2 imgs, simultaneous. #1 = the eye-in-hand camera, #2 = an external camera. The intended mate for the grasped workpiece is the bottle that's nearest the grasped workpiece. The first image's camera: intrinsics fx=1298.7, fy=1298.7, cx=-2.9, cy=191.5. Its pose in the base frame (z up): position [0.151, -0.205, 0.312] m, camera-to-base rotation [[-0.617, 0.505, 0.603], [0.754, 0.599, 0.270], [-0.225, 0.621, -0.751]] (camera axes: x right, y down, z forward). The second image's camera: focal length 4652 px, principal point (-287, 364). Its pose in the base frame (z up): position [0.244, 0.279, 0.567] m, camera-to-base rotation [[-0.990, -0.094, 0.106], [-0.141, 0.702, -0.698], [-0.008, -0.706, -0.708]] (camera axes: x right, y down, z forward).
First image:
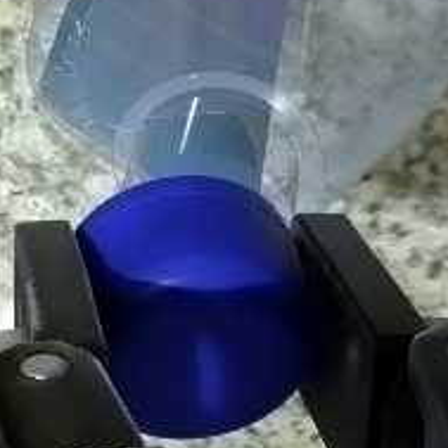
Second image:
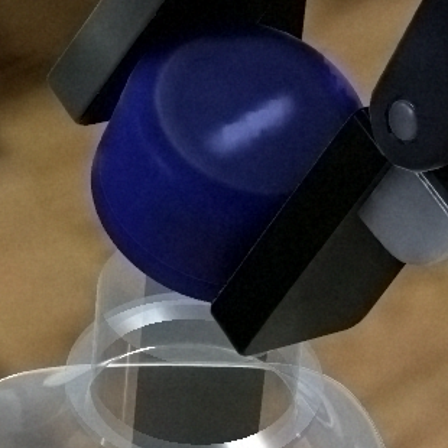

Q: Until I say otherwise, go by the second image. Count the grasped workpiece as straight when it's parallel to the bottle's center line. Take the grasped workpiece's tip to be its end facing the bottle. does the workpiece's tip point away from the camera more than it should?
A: yes
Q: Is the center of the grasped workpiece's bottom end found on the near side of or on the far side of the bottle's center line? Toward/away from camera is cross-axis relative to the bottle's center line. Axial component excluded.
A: far side
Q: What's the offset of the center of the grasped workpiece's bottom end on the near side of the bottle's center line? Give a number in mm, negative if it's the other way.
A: -3
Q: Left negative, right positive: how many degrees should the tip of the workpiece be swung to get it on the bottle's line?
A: 12.1°
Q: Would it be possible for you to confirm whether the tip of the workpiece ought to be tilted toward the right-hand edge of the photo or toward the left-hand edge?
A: It ought to be tilted toward the right-hand edge.
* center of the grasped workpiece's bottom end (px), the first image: (176, 267)
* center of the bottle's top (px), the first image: (201, 225)
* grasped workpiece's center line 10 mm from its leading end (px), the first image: (188, 318)
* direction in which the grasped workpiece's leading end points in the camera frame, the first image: [-0.04, -0.59, 0.80]
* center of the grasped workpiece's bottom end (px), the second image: (214, 200)
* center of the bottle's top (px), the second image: (201, 292)
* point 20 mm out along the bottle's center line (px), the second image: (212, 171)
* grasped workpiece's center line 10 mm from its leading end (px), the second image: (236, 152)
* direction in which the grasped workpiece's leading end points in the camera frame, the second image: [-0.18, 0.54, 0.82]
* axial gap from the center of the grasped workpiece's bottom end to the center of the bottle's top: 12 mm
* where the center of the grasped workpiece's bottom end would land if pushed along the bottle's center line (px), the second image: (207, 273)
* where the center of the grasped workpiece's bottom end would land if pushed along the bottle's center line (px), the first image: (186, 209)
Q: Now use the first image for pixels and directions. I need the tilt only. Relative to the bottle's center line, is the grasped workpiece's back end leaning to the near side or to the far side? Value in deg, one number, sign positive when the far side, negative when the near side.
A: -3.9
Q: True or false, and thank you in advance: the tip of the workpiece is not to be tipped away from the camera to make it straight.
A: True
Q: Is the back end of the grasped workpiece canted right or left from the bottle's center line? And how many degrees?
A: right, 15.2°
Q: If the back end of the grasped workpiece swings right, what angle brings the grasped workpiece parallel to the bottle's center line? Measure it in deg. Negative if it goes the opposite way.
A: -15.2
